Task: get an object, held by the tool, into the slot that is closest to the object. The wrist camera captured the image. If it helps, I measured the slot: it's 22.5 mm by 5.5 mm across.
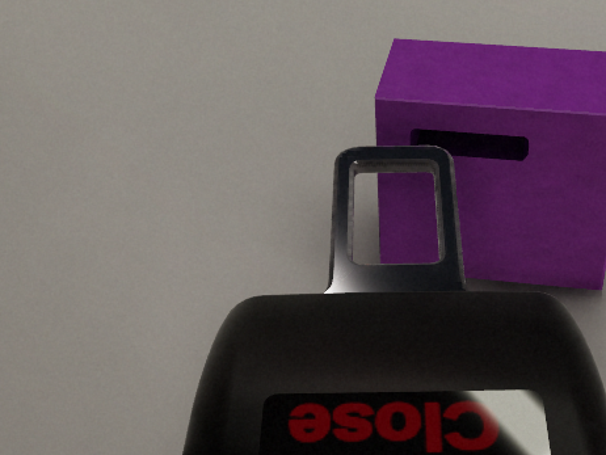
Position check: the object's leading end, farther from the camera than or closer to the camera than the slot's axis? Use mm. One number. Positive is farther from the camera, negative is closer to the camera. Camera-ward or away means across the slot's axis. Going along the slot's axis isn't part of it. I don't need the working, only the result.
-8.1
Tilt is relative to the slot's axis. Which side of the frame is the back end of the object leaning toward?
Right
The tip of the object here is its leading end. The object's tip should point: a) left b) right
b
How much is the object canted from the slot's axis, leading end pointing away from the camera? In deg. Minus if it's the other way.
-2.3
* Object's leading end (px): (393, 150)
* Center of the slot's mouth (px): (468, 144)
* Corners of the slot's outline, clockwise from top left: (409, 128), (529, 137), (527, 161), (410, 152)
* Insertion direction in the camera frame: [0.16, -0.64, 0.75]
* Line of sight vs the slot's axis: 34.4°
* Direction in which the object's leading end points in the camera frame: [-0.01, -0.70, 0.71]
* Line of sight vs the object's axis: 38.5°
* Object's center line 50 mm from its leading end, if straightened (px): (332, 367)
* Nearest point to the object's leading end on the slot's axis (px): (458, 204)
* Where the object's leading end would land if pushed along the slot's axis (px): (409, 93)
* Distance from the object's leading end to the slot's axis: 15.2 mm
